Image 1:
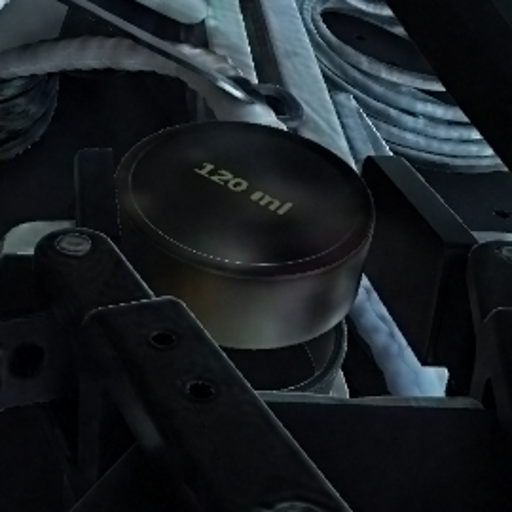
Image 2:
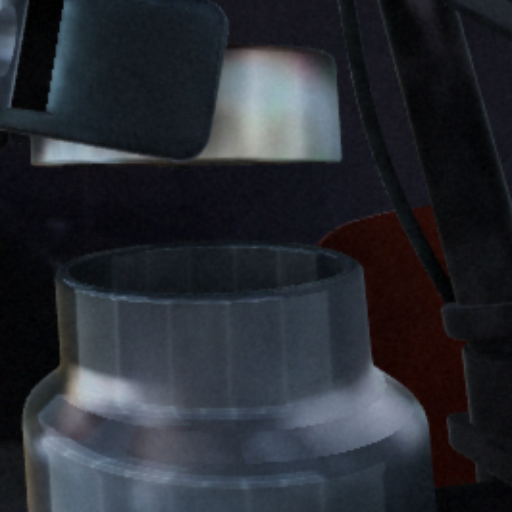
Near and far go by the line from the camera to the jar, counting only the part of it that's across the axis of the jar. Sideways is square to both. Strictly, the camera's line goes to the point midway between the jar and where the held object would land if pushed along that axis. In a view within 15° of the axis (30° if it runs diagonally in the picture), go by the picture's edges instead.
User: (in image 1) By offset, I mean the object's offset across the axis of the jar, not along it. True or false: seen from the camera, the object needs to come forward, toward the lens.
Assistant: False
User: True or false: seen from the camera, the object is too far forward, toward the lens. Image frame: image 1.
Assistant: True
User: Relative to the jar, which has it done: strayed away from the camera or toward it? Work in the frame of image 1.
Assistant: toward
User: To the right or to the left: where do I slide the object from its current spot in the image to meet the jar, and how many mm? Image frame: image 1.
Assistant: To the right, 3 mm
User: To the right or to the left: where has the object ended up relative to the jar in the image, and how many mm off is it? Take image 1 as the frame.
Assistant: To the left, 3 mm
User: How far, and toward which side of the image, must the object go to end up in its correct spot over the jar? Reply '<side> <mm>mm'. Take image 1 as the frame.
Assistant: right 3mm
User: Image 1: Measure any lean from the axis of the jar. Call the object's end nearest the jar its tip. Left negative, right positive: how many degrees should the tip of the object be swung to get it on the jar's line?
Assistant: -5°
